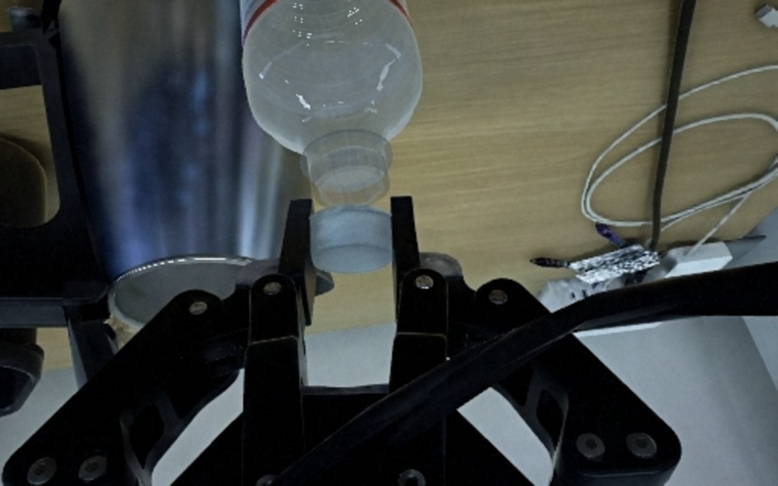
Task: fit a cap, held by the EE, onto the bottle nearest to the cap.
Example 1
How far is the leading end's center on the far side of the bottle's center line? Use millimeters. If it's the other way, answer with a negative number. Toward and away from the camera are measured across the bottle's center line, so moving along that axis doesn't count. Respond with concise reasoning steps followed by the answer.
Leading end at (351, 224), bottle at (351, 189)
Gap along the axis ≈ 11.4 mm
Pushed straight on, it lands at (346, 194)
Its miss has a component of 3.9 px farther from the camera
Scale that way ≈ 1.73 px/mm
Offset = 3.9 / 1.73 = 2.3 mm
Answer: 2.3
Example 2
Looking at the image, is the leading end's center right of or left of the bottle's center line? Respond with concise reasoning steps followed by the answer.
Leading end at (351, 224), bottle at (351, 189)
Gap along the axis ≈ 11.4 mm
Pushed straight on, it lands at (346, 194)
Its miss has a component of 5.6 px left
Scale that way ≈ 3.11 px/mm
Offset = 5.6 / 3.11 = 1.8 mm
Answer: Left
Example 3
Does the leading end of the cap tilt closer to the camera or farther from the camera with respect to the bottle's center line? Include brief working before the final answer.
If it were straight, the cap would be seen about 59° from end-on
It's seen about 66° from end-on
Its back end leans 66 - 59 = 7° farther from the camera, so its leading end points closer to the camera
Answer: Closer
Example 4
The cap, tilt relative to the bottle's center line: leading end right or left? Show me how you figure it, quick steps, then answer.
Leading end at (351, 224)
10 mm back along its center line: (352, 254)
If it were straight, that would be at (355, 252)
The difference has a component of 3.7 px left
At about 3.26 px/mm, that's 3.7 / 3.26 = 1.1 mm
Its back end leans asin(1.1 / 10) = 6° that way, so its leading end points right
Answer: Right
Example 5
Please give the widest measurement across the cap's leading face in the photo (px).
92
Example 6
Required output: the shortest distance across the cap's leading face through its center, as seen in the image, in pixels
38
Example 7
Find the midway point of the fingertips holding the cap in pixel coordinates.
(352, 220)
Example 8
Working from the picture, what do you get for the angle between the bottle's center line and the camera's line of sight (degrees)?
56
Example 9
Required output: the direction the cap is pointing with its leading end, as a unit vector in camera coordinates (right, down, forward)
[-0.05, -0.92, 0.38]
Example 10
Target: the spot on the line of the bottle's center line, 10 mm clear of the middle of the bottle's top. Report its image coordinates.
(355, 216)
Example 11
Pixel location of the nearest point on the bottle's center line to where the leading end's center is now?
(356, 220)
